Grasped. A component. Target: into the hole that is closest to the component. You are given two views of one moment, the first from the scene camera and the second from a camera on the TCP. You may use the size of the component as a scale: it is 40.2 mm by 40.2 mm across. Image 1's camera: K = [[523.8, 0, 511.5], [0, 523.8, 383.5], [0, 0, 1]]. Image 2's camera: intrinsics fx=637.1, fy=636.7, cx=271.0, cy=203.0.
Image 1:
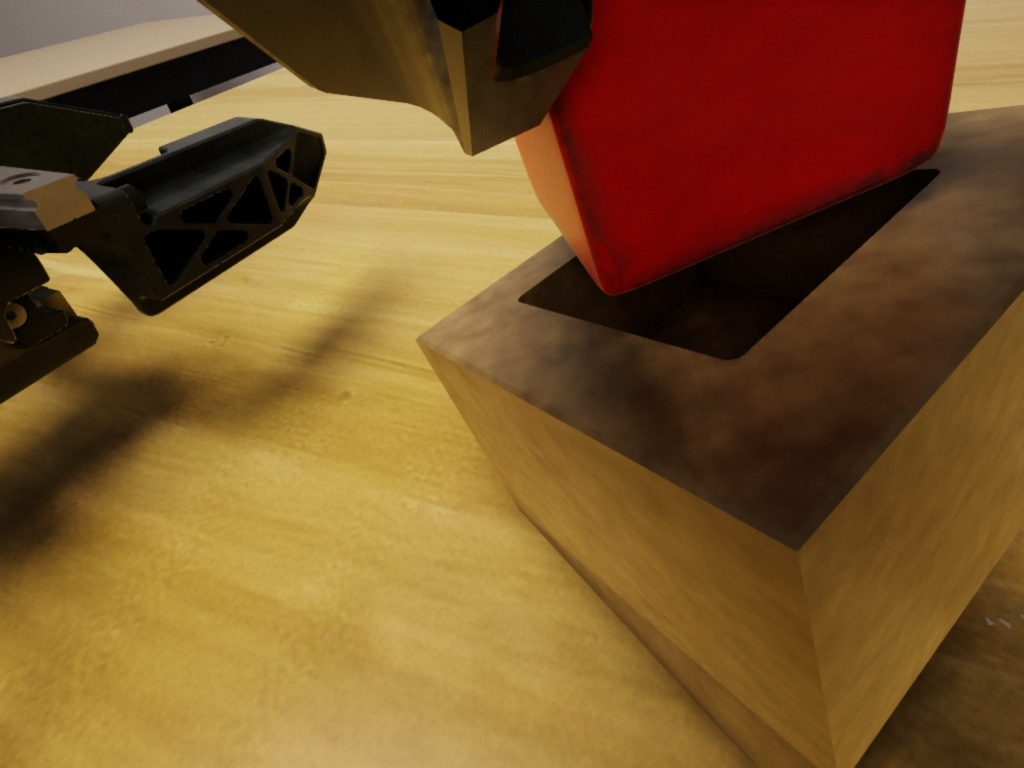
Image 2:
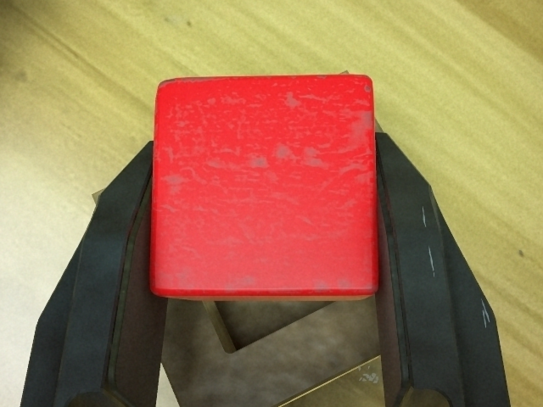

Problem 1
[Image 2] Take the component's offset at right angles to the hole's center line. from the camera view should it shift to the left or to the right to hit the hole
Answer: to the left
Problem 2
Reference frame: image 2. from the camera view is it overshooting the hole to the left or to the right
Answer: to the right
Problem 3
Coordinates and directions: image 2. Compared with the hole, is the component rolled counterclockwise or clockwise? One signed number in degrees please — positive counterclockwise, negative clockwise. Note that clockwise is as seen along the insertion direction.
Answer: -26
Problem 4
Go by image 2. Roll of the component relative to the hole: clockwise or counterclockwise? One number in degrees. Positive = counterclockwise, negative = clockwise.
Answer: -26
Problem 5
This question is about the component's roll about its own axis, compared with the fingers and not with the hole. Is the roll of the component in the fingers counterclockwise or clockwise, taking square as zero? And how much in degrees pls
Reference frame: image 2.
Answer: Clockwise, 1°
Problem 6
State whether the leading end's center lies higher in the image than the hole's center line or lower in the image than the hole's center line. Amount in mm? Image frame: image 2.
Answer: Higher, 4.7 mm
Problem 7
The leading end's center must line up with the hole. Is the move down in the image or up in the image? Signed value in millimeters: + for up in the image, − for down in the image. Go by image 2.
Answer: -4.7
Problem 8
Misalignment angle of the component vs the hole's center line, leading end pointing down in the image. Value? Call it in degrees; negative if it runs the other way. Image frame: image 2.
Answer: -6
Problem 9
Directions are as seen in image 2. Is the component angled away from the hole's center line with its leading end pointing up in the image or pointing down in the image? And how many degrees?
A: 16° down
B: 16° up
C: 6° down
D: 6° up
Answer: D
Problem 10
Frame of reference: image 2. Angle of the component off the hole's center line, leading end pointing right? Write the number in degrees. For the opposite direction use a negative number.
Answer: -2
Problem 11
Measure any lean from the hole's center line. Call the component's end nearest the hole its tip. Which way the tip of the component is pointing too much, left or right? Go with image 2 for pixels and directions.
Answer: It points too much to the left.
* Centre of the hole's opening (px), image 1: (699, 243)
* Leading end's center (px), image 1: (693, 184)
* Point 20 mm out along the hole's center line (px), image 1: (666, 98)
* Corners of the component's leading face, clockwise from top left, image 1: (534, 199), (751, 102), (948, 162), (608, 306)
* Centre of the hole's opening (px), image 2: (267, 241)
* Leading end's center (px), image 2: (276, 215)
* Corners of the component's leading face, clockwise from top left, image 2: (194, 135), (358, 132), (362, 300), (190, 300)
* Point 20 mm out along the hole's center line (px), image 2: (258, 221)
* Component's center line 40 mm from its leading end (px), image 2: (262, 181)
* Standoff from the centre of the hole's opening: 6.6 mm
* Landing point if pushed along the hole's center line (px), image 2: (278, 222)
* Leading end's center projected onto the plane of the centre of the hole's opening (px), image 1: (702, 227)
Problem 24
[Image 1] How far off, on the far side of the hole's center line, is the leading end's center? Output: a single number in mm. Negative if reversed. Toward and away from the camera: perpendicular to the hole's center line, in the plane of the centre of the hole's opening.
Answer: 5.3
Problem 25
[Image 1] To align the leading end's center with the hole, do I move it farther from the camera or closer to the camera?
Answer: Closer
